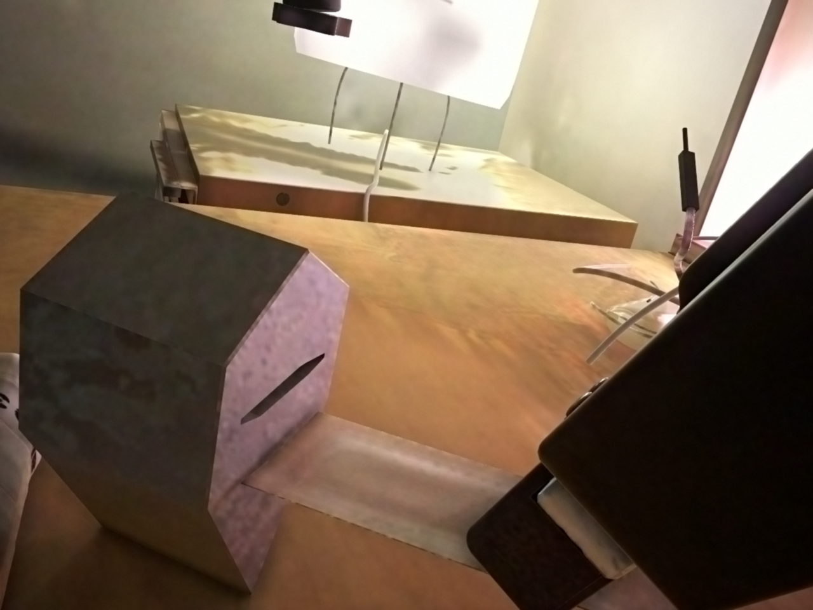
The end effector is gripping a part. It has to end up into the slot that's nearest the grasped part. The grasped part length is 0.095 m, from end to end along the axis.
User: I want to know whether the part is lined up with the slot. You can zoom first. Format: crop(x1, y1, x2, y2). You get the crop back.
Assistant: crop(110, 190, 530, 610)
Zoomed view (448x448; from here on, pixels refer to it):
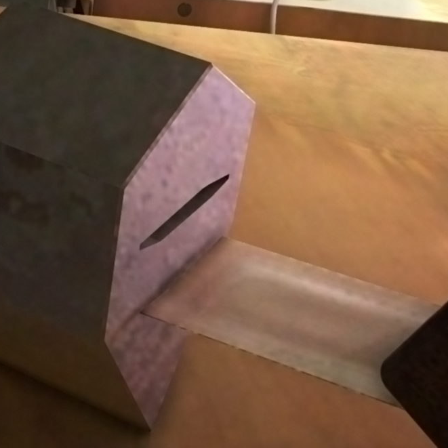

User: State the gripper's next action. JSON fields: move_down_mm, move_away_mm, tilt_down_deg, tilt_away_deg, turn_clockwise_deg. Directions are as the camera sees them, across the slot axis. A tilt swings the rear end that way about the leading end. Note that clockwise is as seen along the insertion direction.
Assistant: {"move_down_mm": -13.1, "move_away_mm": -9.8, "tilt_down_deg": 3, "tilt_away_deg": 4, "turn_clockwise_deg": 0}
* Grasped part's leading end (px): x=184, y=272
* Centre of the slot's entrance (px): x=189, y=208
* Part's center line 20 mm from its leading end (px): x=265, y=299
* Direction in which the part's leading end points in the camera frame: [-0.92, -0.24, 0.30]
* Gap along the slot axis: 1.2 mm
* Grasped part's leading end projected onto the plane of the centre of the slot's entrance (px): x=179, y=270
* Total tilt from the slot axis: 5 deg
